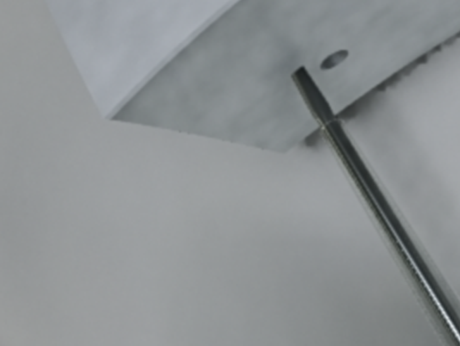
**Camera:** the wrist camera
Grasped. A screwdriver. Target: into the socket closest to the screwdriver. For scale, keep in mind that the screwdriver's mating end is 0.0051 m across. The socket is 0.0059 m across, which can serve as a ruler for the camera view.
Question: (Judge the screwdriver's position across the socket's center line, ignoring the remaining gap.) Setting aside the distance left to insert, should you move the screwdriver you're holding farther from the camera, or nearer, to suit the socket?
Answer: Farther

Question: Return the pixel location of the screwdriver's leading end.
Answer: (296,70)

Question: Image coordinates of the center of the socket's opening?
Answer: (334,59)

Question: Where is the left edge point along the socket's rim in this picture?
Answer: (320,68)

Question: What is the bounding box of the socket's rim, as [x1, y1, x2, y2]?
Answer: [320, 49, 348, 69]

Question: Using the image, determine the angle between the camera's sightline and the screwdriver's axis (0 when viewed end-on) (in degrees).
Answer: 62 deg

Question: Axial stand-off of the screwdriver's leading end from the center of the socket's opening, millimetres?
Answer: 0.7 mm

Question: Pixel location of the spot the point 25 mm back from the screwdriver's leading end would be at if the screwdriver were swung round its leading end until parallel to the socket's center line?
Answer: (362,176)

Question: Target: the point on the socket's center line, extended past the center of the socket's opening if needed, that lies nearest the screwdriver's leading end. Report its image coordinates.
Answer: (335,62)

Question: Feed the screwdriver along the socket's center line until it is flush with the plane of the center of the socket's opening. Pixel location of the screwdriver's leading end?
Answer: (295,68)
